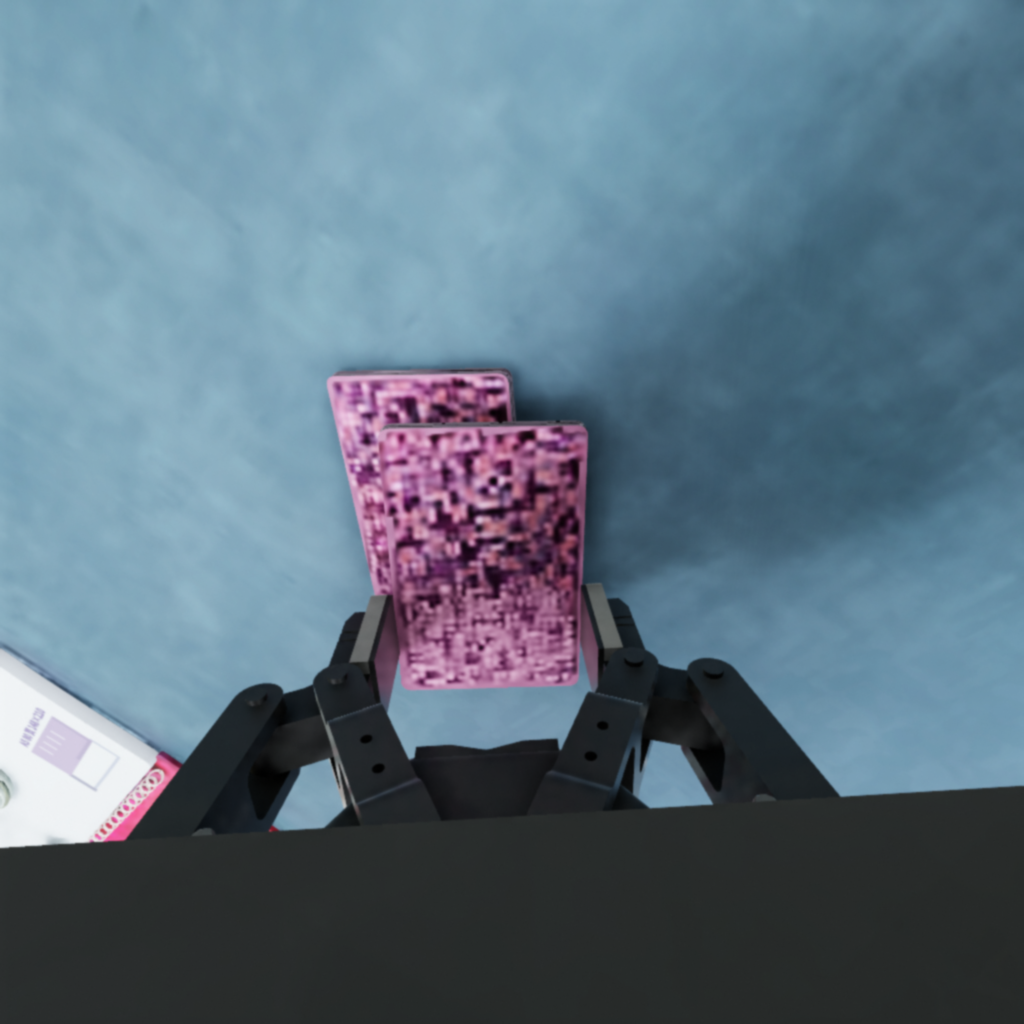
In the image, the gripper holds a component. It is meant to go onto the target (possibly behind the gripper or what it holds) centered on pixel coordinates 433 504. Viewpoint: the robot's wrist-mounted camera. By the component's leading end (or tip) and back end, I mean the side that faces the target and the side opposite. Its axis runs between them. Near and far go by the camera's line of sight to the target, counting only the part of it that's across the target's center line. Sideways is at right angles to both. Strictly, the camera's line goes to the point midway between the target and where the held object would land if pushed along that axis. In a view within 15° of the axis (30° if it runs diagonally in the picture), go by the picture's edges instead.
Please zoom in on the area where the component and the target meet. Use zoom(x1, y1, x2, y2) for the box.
zoom(190, 180, 800, 790)
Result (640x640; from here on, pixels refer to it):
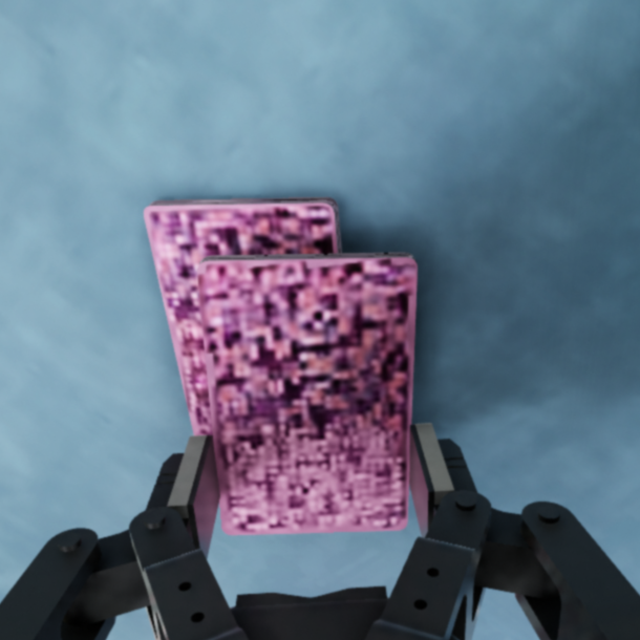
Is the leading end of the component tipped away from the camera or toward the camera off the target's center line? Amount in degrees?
away, 13°
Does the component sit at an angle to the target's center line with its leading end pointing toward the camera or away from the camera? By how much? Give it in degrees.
away, 13°
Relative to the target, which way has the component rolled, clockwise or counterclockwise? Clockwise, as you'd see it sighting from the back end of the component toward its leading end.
clockwise
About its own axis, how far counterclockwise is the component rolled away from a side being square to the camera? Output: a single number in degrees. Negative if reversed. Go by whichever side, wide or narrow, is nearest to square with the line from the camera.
+2
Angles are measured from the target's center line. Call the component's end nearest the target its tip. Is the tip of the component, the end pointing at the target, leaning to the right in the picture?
No
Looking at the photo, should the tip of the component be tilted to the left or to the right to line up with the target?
To the right.
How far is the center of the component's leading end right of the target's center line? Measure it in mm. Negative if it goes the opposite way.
+24.1
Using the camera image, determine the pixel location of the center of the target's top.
(255, 340)
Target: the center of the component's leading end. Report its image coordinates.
(311, 399)
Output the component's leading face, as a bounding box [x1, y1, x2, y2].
[198, 251, 415, 523]
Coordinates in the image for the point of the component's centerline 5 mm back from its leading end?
(311, 407)
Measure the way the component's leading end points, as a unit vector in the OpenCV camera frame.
[-0.03, -0.39, 0.92]
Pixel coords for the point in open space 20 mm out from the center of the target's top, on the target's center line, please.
(234, 372)
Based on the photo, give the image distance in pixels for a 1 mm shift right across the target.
3.1
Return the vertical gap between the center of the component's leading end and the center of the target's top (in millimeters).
16.4 mm
